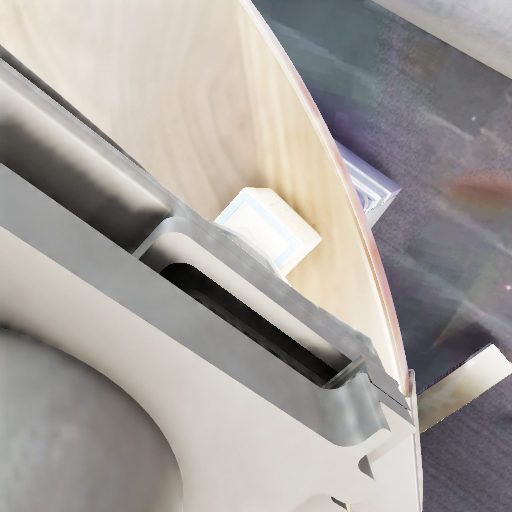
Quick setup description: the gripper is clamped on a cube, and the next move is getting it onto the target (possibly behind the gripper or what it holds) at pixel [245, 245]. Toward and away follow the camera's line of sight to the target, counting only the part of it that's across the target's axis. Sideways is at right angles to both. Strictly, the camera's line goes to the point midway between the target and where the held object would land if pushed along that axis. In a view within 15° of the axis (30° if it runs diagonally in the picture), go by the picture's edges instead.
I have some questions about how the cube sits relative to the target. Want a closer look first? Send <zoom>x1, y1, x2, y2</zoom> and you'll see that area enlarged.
<zoom>140, 100, 410, 370</zoom>
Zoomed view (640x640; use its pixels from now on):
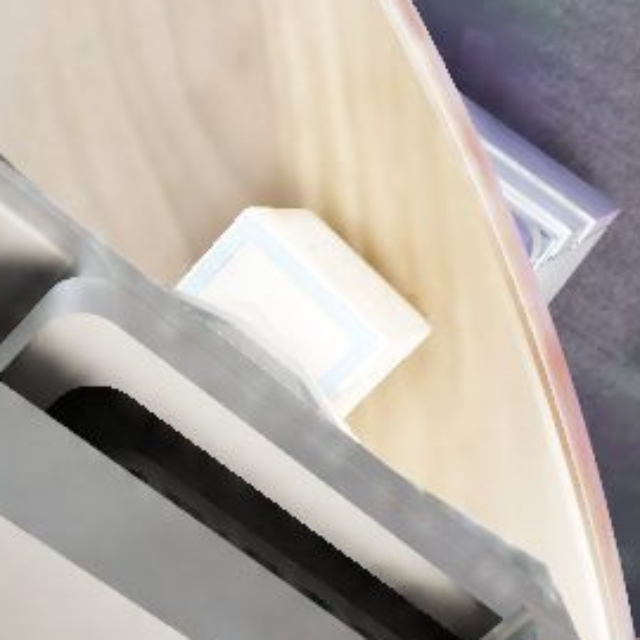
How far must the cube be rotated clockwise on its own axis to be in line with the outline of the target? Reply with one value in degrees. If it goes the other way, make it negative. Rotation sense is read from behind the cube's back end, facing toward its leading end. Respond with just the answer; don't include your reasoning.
-6
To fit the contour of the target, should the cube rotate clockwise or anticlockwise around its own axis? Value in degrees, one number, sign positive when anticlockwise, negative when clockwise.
6
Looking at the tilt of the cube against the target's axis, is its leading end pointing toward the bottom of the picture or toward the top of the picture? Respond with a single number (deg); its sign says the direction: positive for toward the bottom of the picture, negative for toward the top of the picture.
6
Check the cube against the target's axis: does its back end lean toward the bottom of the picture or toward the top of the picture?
Up
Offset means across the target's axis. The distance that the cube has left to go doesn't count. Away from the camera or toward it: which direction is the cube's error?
Away from the camera.
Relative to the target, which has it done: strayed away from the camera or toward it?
away
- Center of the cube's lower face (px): [241, 442]
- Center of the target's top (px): [249, 345]
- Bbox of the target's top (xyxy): [125, 206, 382, 478]
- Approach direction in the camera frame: [0.33, -0.16, 0.93]
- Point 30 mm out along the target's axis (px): [165, 378]
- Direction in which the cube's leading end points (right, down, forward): [0.37, -0.06, 0.93]
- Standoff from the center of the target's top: 4.1 mm
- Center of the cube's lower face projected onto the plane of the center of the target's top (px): [250, 436]
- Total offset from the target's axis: 13.6 mm
